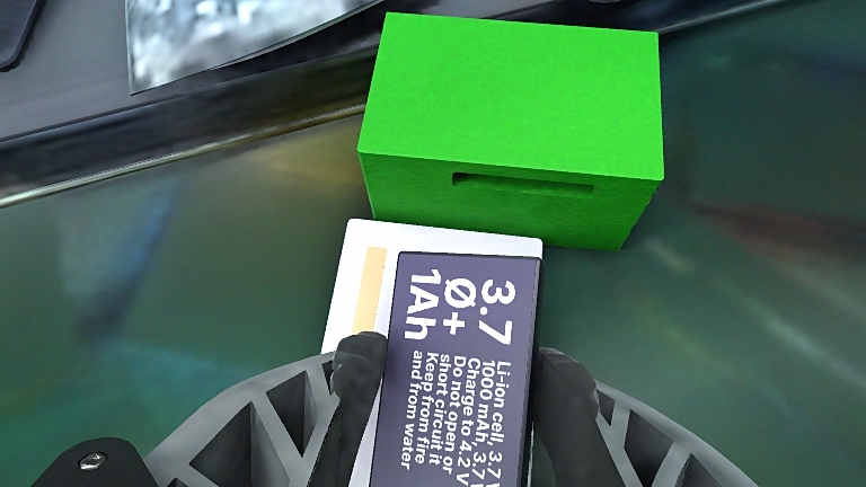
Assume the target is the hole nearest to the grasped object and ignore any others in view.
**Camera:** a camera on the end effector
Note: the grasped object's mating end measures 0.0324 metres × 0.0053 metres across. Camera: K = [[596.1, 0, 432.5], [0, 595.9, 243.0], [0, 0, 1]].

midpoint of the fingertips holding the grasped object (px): (457, 375)
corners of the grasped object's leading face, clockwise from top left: (396, 249), (540, 255), (547, 260), (407, 253)
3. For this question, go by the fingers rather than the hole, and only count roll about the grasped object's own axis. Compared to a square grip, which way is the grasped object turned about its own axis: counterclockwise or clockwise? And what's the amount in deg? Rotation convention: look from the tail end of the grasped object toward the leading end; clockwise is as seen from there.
counterclockwise, 24°
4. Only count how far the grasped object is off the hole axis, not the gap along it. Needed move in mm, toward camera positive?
-4.1 mm
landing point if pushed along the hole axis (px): (478, 172)
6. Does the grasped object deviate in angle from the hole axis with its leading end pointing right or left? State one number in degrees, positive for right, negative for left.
0
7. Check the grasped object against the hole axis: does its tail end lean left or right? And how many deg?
0°
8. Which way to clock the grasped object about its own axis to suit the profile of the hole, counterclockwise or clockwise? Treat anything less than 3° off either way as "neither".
clockwise
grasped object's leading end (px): (469, 254)
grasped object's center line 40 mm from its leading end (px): (448, 450)
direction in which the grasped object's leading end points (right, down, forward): [0.11, -0.98, 0.16]
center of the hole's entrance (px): (523, 185)
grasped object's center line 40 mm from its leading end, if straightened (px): (447, 452)
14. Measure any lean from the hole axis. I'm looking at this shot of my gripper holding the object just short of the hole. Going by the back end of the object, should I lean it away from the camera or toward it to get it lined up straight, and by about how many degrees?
Toward the camera, 15°
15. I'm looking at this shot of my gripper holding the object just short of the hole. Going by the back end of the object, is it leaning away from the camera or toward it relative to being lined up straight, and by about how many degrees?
Away from the camera, 15°
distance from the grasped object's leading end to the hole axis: 11.3 mm
